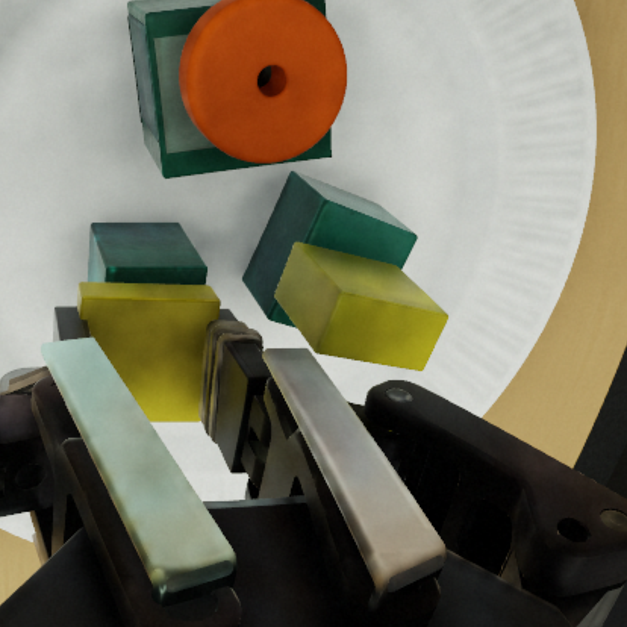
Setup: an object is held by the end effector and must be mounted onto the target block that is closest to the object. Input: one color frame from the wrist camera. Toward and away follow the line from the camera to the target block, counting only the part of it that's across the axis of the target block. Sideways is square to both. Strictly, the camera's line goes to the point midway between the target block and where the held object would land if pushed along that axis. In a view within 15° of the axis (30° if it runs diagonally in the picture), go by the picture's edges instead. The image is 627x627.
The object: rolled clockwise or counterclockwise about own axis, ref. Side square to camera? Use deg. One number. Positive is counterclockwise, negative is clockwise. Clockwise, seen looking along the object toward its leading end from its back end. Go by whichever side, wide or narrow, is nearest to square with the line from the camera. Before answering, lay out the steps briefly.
Across its leading end, its midline runs from (73, 343) to (202, 345)
Square to the camera, that would run from (77, 367) to (201, 321)
So it's rolled about 24° clockwise
Final answer: -24
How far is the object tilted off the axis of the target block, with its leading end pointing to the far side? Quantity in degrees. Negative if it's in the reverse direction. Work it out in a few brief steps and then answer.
If it were straight, the object would be seen about 33° from end-on
It's seen about 28° from end-on
Its back end leans 33 - 28 = 5° to the near side, so its leading end points to the far side
Final answer: 5
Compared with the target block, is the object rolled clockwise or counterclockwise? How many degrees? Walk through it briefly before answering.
Across its leading end, its midline runs from (73, 343) to (202, 345)
Matched to the target block, that would run from (73, 345) to (202, 343)
So it's rolled about 2° clockwise
Final answer: Clockwise, 2°
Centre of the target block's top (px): (151, 335)
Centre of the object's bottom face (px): (139, 344)
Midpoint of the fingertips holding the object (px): (138, 347)
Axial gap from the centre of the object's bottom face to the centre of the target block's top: 2.8 mm
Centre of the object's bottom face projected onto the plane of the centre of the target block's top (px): (137, 338)
